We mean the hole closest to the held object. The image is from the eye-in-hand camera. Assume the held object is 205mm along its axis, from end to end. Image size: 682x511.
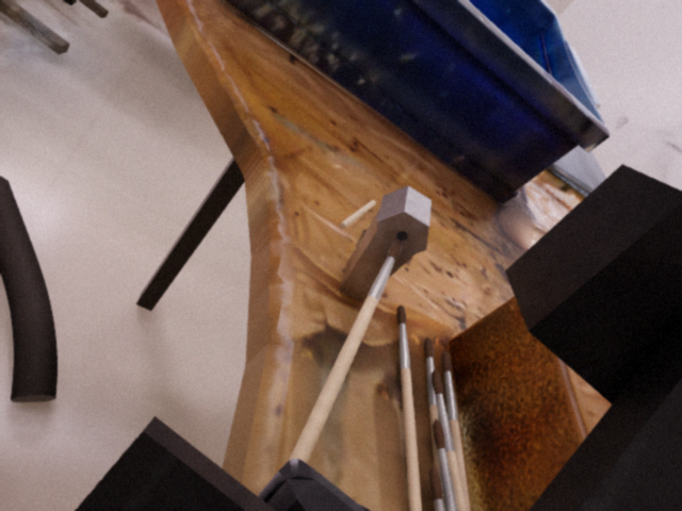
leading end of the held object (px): (399,241)
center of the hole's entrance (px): (402,236)
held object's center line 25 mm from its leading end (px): (387,267)
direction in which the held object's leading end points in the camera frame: [0.33, -0.56, 0.76]
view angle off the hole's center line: 35°
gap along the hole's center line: 2.7 mm
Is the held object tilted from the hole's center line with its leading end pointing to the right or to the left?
right
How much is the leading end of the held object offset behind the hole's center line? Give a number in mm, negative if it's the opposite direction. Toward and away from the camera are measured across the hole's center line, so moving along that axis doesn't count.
2.1
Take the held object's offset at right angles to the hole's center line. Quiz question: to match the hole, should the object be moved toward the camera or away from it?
Toward it
